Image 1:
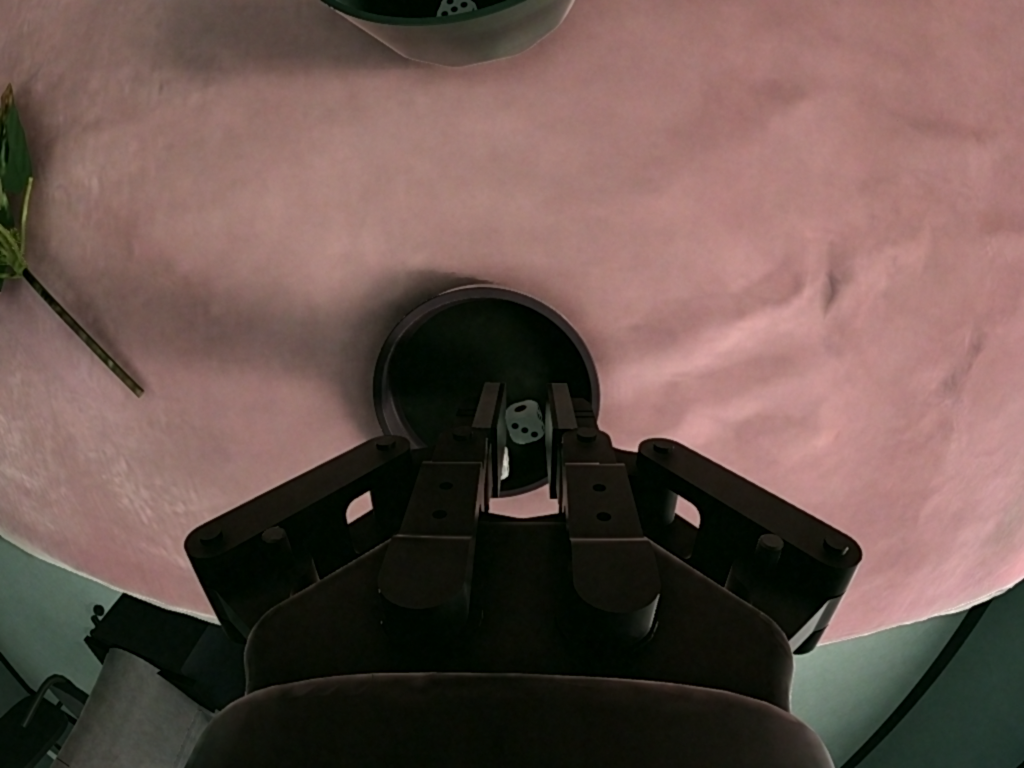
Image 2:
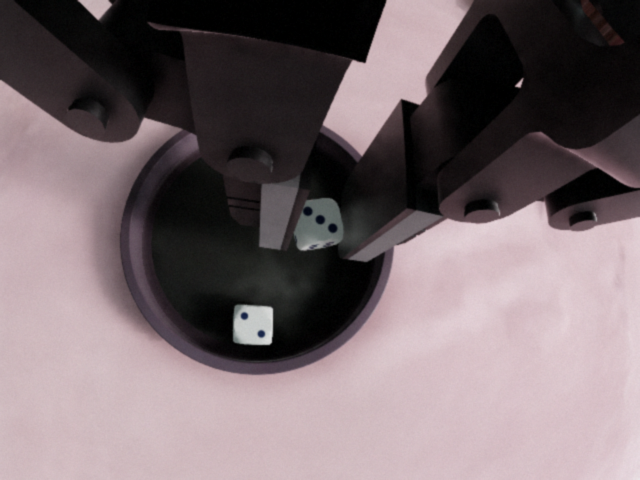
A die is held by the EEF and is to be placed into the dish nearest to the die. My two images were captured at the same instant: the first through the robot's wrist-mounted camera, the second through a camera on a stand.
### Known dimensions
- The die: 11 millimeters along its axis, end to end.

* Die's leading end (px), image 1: (525, 413)
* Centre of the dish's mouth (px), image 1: (484, 403)
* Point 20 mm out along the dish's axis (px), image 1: (477, 428)
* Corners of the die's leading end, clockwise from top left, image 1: (506, 404), (536, 396), (544, 422), (515, 430)
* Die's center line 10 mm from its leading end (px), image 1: (524, 429)
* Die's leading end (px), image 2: (312, 229)
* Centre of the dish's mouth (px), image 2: (257, 223)
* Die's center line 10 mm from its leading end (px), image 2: (319, 220)
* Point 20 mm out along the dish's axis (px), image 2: (258, 195)
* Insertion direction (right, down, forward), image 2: [-0.20, 0.26, 0.94]
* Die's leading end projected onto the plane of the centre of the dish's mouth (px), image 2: (309, 235)
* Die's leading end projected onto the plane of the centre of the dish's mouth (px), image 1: (526, 406)
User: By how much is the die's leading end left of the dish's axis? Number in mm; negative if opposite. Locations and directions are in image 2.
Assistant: -15
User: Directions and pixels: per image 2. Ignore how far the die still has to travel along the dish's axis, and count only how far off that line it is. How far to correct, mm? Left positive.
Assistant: 15 mm
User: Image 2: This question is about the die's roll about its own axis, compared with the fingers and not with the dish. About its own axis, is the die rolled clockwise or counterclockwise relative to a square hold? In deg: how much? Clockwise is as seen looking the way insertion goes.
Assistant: 17.6 deg counterclockwise
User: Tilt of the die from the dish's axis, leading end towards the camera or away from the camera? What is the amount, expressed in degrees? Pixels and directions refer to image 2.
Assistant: 4.8 deg away
